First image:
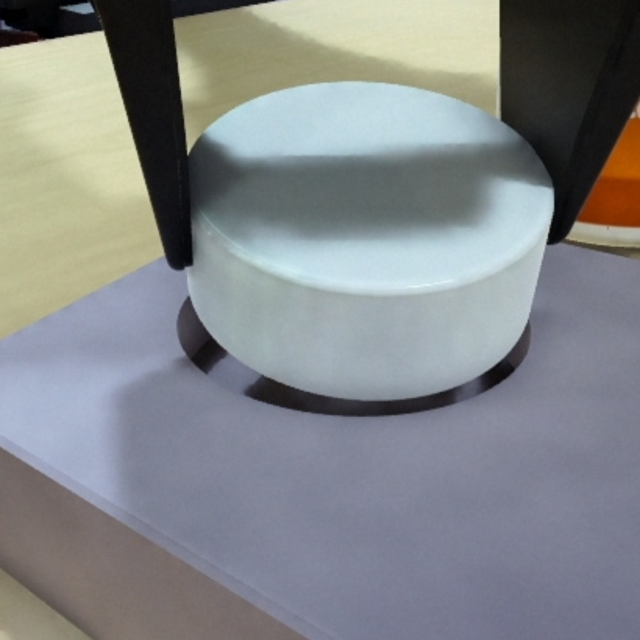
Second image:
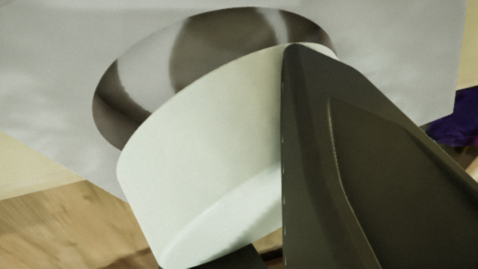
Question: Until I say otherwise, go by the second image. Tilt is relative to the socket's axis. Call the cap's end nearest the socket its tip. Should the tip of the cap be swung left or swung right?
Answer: It should be swung right.

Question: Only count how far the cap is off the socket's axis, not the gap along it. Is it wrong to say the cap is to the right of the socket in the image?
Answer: No

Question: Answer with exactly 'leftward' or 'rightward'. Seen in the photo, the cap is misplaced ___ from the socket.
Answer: rightward

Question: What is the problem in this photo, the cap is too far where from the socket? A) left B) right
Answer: B

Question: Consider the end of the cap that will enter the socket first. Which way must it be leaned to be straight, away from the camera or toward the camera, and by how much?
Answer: Away from the camera, 9°
